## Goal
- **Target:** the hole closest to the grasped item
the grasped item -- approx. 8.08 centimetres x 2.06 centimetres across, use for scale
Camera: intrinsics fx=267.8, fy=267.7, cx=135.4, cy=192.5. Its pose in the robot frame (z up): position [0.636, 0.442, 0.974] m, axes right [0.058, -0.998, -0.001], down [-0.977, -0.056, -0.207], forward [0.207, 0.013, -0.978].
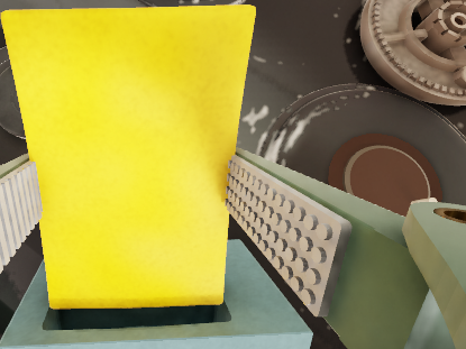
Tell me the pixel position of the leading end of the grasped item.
[136, 294]

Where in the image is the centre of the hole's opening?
[136, 306]

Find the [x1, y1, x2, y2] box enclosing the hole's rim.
[39, 285, 234, 332]

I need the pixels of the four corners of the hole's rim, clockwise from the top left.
[54, 293], [217, 285], [234, 322], [39, 332]

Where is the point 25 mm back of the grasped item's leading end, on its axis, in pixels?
[135, 250]

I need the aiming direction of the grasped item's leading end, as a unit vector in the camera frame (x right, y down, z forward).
[0.02, 0.94, 0.34]

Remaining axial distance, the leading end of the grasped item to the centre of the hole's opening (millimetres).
2.7 mm

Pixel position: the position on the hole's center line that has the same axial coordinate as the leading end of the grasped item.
[136, 302]

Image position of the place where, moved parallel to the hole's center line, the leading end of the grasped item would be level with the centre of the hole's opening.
[136, 298]

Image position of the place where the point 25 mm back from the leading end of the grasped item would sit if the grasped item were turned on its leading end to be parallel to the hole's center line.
[134, 250]

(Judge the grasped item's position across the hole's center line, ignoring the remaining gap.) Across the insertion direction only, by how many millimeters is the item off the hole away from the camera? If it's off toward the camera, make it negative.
+5.4 mm

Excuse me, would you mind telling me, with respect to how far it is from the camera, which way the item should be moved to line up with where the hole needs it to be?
Nearer the camera

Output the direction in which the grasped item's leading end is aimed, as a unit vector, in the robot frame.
[-0.85, -0.07, -0.53]

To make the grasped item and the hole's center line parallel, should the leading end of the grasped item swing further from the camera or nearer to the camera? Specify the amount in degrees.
0°

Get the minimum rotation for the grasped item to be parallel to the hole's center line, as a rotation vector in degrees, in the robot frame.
[-1, 0, 1]

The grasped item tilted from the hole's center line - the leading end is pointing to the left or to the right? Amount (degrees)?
left, 1°

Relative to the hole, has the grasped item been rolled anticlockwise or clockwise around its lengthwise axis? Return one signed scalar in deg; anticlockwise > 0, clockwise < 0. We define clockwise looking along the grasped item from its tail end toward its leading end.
-1

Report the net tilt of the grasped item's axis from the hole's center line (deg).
1°
